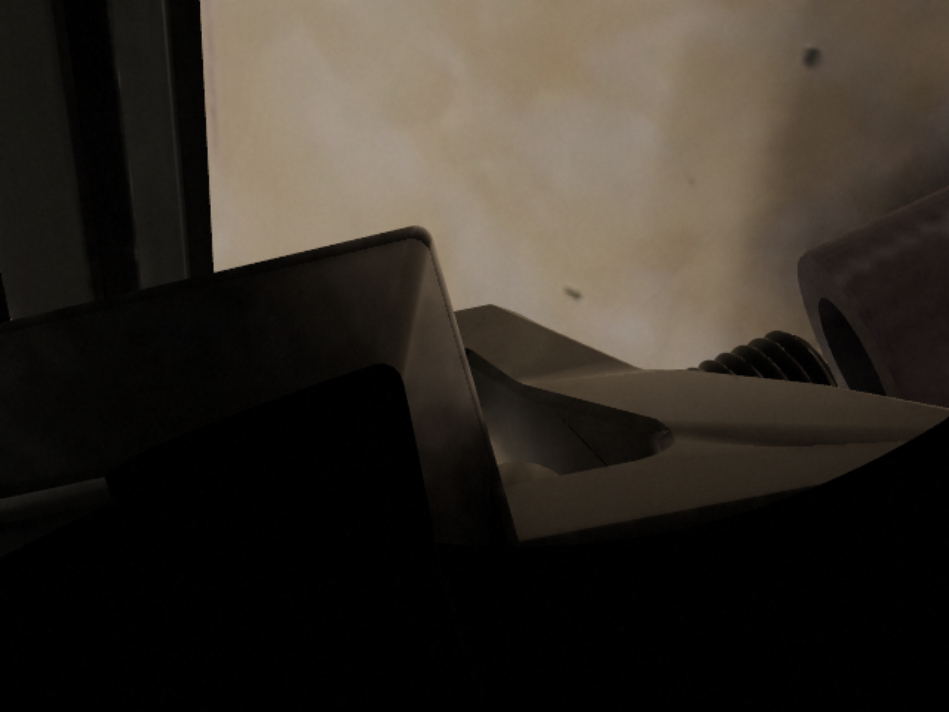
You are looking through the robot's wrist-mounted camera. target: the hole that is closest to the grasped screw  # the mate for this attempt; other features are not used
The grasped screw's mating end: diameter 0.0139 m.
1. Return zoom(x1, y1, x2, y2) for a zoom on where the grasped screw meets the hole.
zoom(599, 140, 949, 490)
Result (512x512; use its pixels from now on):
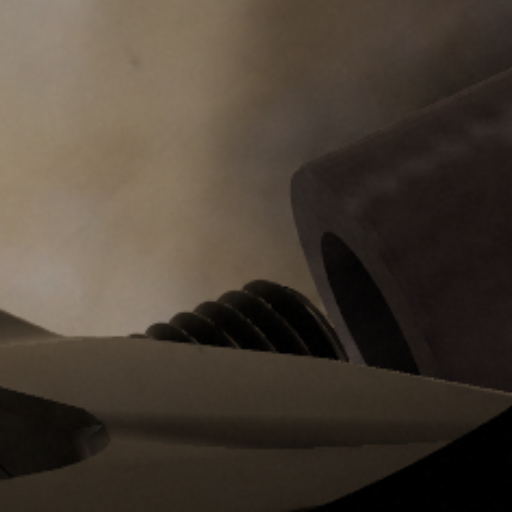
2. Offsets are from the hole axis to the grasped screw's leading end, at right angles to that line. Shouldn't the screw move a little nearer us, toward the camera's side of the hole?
No
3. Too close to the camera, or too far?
Too close.
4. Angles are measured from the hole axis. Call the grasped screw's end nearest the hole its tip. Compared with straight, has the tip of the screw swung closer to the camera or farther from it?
farther
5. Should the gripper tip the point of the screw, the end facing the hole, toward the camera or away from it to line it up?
Toward the camera
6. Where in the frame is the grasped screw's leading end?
[312, 356]
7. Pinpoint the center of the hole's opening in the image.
[374, 332]
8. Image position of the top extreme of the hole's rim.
[323, 232]
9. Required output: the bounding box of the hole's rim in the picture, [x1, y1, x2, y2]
[321, 231, 431, 434]
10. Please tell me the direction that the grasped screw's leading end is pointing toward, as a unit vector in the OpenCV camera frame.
[0.91, -0.38, 0.15]
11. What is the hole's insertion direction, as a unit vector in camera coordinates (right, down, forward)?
[0.90, -0.42, -0.10]
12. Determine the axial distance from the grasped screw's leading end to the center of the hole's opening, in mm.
6.9
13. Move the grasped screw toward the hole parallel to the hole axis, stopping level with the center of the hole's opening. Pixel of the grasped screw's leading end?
[402, 317]
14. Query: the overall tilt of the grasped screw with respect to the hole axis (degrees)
15
